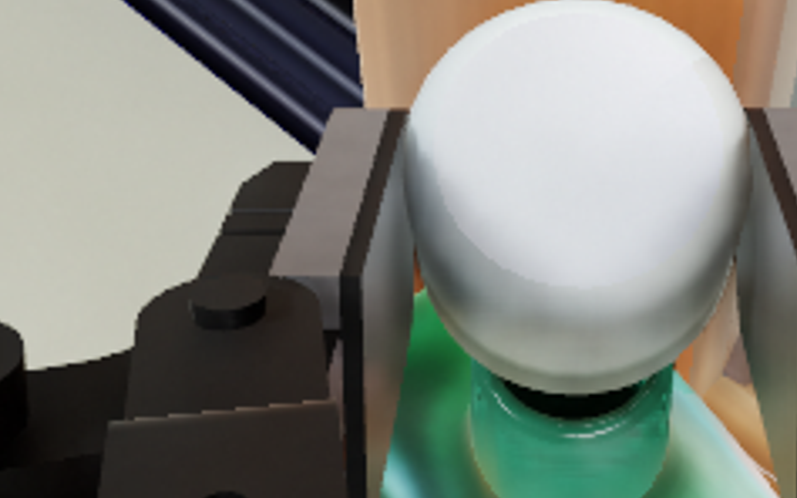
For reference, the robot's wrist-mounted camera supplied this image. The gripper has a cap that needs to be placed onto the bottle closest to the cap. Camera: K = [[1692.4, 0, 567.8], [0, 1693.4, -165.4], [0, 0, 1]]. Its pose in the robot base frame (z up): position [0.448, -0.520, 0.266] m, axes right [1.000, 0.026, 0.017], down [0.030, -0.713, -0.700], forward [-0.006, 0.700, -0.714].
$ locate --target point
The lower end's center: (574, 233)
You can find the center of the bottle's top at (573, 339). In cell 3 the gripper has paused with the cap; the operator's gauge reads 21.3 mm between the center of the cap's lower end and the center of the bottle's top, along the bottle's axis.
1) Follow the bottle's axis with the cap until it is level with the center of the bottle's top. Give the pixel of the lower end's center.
(570, 338)

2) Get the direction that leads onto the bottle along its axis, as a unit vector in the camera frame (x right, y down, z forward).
[-0.02, 0.70, 0.71]

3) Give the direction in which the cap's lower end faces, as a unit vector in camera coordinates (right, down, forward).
[-0.01, 0.52, 0.85]

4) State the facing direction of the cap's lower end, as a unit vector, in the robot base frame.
[0.00, 0.22, -0.97]

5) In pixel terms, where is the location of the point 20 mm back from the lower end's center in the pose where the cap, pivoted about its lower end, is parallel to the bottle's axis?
(578, 115)

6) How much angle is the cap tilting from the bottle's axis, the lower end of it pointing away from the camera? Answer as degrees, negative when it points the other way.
13

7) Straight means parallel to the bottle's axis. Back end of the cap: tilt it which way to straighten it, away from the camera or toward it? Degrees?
Away from the camera, 13°

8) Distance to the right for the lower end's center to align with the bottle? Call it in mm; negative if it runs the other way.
0

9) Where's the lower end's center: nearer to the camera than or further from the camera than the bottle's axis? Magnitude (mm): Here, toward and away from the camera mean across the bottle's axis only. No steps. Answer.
0 mm

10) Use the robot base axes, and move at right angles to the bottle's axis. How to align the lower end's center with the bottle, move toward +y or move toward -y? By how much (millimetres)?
0 mm

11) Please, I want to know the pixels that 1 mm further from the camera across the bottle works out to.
8.6

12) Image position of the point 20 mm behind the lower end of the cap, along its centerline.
(577, 160)
